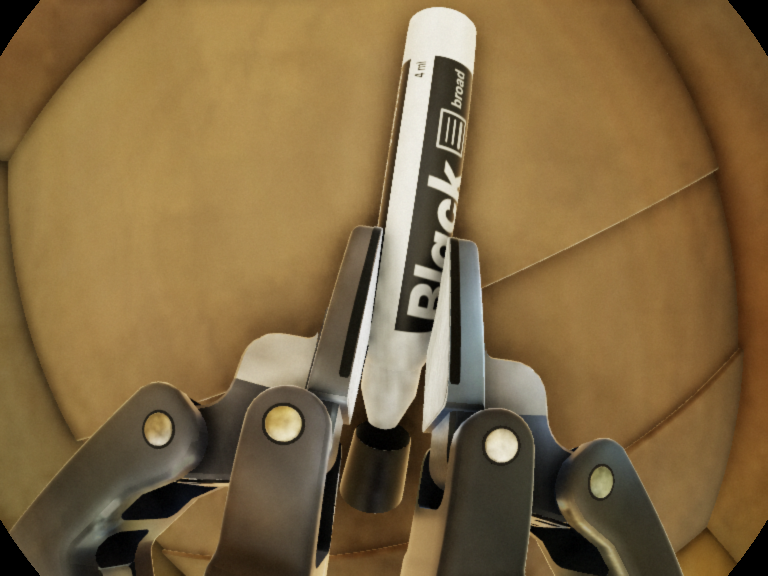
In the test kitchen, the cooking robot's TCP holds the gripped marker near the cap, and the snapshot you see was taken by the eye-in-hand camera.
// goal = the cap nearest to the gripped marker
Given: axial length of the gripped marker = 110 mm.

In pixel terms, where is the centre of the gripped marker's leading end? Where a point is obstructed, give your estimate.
(382, 420)

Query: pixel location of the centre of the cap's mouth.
(382, 435)

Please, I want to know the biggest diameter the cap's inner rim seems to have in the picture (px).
55

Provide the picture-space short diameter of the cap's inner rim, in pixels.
30

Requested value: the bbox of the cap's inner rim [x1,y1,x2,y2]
[355, 420, 409, 451]

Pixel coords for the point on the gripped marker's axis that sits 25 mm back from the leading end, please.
(398, 335)

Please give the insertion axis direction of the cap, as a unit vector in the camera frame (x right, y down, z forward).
[-0.16, 0.98, 0.13]

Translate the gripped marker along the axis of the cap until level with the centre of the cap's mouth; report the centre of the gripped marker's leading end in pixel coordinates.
(381, 429)

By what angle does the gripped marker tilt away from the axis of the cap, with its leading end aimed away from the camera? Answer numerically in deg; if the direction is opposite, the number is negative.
1.2

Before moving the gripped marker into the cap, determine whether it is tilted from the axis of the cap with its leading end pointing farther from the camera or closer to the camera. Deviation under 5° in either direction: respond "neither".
neither

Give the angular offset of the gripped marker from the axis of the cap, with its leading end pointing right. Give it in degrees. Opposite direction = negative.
0.5

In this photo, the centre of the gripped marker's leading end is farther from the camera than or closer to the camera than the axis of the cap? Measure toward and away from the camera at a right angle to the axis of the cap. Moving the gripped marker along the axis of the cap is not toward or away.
Farther
